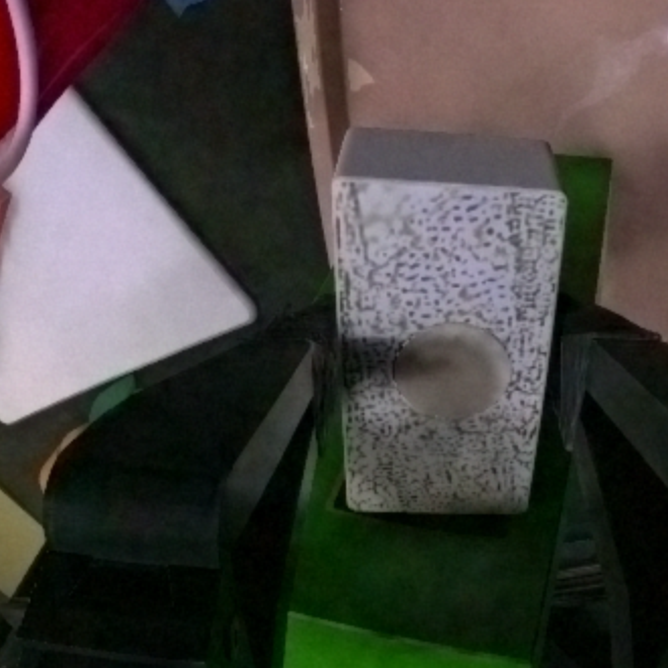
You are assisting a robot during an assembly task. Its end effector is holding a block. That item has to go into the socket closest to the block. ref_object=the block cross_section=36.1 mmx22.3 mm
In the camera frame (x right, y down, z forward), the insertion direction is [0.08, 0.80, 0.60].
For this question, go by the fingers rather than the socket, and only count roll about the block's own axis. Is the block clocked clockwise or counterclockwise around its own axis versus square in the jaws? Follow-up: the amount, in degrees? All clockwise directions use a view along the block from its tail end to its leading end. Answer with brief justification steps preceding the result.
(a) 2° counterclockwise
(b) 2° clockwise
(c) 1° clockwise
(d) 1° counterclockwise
Across its leading end, its midline runs from (352, 473) to (522, 477)
Square in the fingers, that would run from (351, 476) to (522, 474)
So it's rolled about 2° clockwise
=> b
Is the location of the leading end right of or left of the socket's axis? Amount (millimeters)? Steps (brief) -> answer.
Leading end at (437, 476), socket at (430, 482)
Gap along the axis ≈ 2.9 mm
Pushed straight in, it lands at (438, 484)
Its miss has a component of 8.0 px right
Scale that way ≈ 4.7 px/mm
Offset = 8.0 / 4.7 = 1.7 mm
=> 1.7 mm right
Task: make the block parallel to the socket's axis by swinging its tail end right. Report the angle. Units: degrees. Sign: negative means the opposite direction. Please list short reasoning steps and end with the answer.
Leading end at (437, 476)
50 mm back along its center line: (445, 273)
If it were straight, that would be at (419, 294)
The difference has a component of 28.6 px right
At about 5.88 px/mm, that's 28.6 / 5.88 = 4.9 mm
Its tail end leans asin(4.9 / 50) = 6° that way, so its leading end points left
=> -6
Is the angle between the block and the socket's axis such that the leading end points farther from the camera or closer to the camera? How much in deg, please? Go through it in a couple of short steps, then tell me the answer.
If it were straight, the block would be seen about 37° from end-on
It's seen about 44° from end-on
Its tail end leans 44 - 37 = 7° farther from the camera, so its leading end points closer to the camera
=> 7° closer
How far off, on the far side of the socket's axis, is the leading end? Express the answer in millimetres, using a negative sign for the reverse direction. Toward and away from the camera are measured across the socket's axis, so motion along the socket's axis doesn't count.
-0.7
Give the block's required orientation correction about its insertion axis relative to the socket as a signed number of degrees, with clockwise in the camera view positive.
14°
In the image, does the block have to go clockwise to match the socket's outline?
Yes.
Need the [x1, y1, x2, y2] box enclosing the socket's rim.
[330, 429, 525, 541]
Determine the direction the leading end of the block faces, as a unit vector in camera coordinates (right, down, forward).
[-0.01, 0.86, 0.50]
